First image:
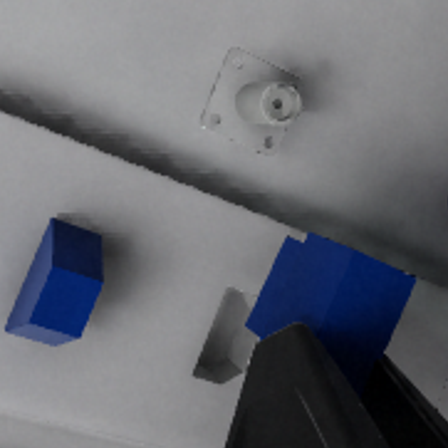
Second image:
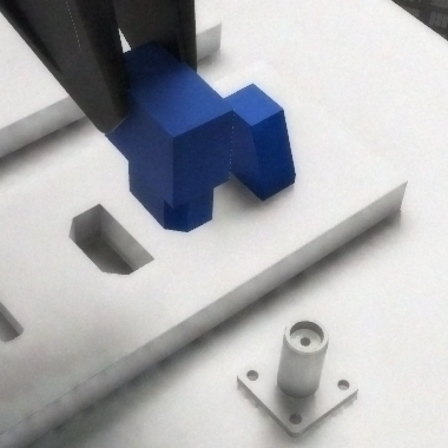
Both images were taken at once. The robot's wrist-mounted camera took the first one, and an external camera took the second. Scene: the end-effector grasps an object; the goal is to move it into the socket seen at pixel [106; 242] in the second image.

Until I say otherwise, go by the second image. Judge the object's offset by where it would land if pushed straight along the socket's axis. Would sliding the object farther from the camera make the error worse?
No
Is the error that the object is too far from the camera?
No
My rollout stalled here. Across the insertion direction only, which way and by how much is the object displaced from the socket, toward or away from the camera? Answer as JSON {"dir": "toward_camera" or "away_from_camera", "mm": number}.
{"dir": "toward_camera", "mm": 9.3}
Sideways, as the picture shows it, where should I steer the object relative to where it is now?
Further left
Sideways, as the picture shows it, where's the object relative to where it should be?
Too far right
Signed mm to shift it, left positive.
11.5 mm
